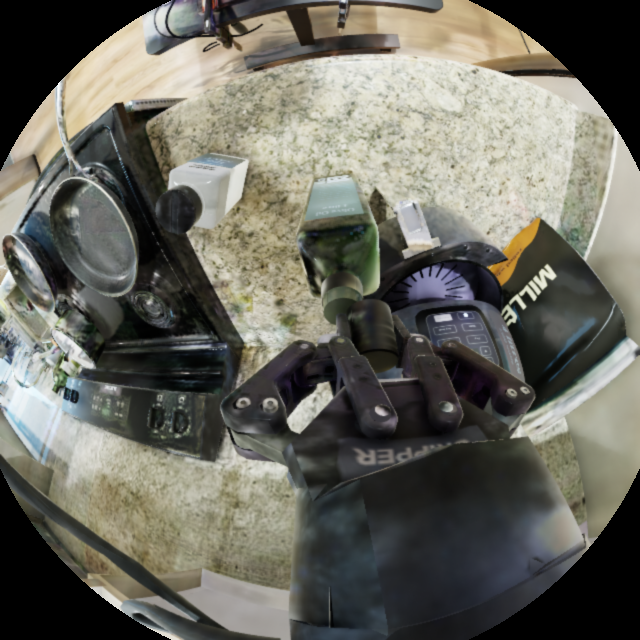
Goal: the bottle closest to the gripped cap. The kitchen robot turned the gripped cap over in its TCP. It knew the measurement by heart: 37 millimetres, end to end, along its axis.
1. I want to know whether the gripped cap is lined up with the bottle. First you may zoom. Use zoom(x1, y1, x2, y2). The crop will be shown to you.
zoom(250, 250, 420, 420)
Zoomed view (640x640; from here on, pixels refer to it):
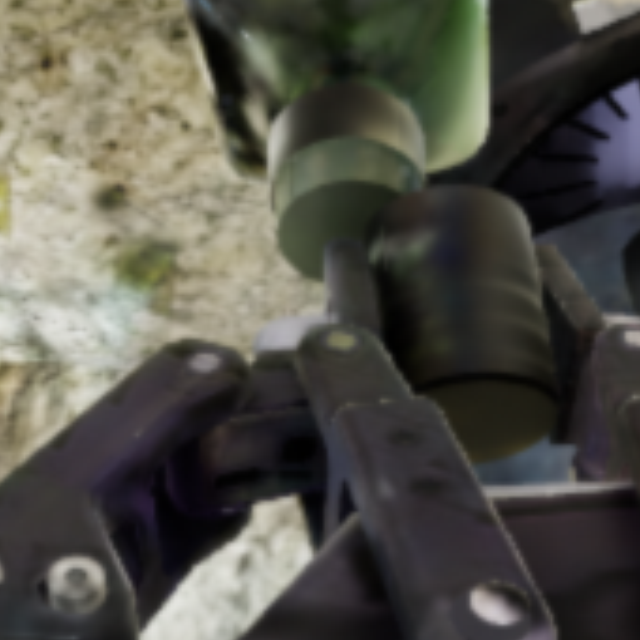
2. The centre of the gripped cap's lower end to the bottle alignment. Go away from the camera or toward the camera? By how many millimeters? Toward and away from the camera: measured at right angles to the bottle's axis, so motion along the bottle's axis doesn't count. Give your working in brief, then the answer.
Leading end at (445, 242), bottle at (350, 236)
Gap along the axis ≈ 4.5 mm
Pushed straight on, it lands at (442, 225)
Its miss has a component of 2.9 px toward the camera
Scale that way ≈ 3.9 px/mm
Offset = 2.9 / 3.9 = 0.7 mm
Answer: away, 0.7 mm
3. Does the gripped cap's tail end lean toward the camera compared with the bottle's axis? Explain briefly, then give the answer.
Leading end at (445, 242)
30 mm back along its center line: (463, 387)
If it were straight, that would be at (462, 375)
The difference has a component of 12.4 px away from the camera
At about 3.69 px/mm, that's 12.4 / 3.69 = 3.4 mm
Its tail end leans asin(3.4 / 30) = 7° that way, so its leading end points toward the camera
Answer: no
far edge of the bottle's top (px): (357, 286)
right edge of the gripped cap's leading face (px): (528, 234)
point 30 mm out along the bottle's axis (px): (354, 365)
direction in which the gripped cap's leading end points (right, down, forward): [0.02, -0.79, 0.61]
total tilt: 6°
